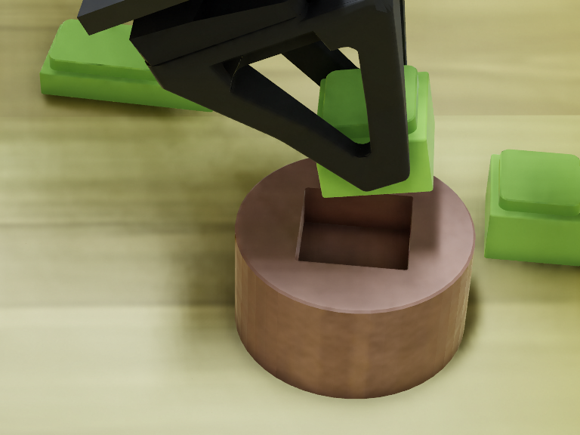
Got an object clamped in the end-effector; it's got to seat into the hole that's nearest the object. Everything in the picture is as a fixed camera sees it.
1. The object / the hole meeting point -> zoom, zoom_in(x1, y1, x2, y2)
zoom_in(240, 0, 510, 270)
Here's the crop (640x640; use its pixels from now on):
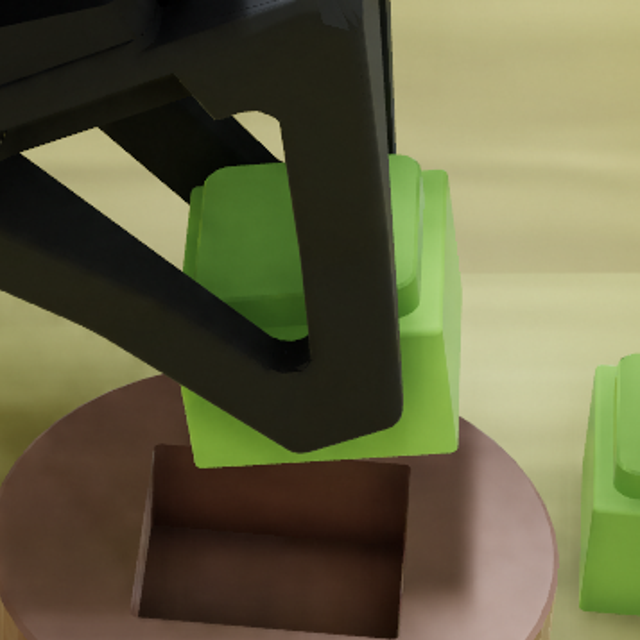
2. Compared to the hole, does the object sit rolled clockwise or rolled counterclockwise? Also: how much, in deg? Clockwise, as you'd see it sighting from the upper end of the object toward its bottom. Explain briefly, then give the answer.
Across its bottom, its midline runs from (203, 385) to (460, 369)
Matched to the hole, that would run from (203, 384) to (460, 370)
So it's rolled about 1° counterclockwise
=> 1° counterclockwise
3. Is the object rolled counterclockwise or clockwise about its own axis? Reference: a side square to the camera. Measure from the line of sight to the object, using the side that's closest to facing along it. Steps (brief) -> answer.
Across its bottom, its midline runs from (203, 385) to (460, 369)
Square to the camera, that would run from (203, 396) to (459, 357)
So it's rolled about 8° clockwise
=> Clockwise
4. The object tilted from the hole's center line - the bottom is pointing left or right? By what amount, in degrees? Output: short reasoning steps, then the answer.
Bottom at (331, 377)
10 mm back along its center line: (321, 314)
If it were straight, that would be at (336, 313)
The difference has a component of 14.4 px left
At about 8.24 px/mm, that's 14.4 / 8.24 = 1.7 mm
Its upper end leans asin(1.7 / 10) = 10° that way, so its bottom points right
=> 10° right
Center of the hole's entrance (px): (273, 539)
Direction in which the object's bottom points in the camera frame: [0.15, 0.74, 0.65]
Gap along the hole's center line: 27.2 mm
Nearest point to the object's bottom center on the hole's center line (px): (284, 374)
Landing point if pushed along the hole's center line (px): (318, 541)
